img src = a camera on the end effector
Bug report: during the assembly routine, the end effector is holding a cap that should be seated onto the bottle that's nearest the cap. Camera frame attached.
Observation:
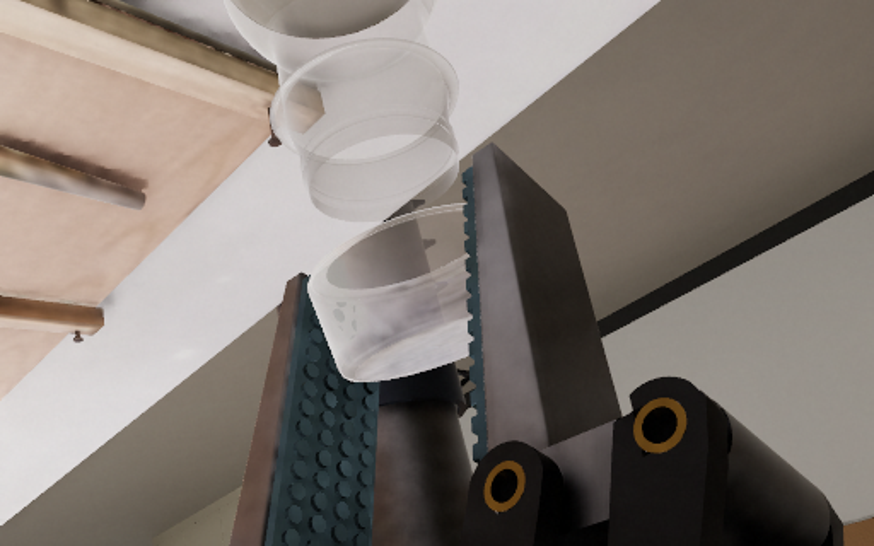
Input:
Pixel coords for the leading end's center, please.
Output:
(408, 253)

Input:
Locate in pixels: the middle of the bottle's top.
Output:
(382, 169)

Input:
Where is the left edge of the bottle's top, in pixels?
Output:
(304, 189)

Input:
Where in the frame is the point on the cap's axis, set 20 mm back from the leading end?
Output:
(441, 346)

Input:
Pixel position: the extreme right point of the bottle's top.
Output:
(460, 150)

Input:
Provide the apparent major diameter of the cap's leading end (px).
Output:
214 px

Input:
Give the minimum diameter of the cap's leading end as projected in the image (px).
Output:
70 px

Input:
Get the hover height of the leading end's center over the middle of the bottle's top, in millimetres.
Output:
20.8 mm

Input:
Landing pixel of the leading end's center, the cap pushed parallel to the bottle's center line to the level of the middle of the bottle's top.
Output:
(386, 167)

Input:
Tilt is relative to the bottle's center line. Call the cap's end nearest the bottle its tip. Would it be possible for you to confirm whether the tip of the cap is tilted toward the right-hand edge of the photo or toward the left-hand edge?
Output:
It is tilted toward the left-hand edge.

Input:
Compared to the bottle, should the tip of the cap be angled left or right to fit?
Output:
Right.

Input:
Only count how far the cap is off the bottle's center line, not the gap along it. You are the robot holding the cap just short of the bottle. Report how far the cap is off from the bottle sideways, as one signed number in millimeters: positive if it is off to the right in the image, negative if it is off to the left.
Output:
+1.0 mm

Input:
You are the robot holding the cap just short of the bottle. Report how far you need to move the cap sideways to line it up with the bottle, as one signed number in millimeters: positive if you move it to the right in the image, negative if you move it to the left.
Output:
-1.0 mm

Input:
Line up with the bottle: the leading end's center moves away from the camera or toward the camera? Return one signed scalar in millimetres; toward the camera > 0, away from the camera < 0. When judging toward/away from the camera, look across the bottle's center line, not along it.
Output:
-0.3

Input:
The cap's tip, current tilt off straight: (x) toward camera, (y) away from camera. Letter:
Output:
x

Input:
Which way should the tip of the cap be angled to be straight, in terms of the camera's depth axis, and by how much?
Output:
Away from the camera, 7°
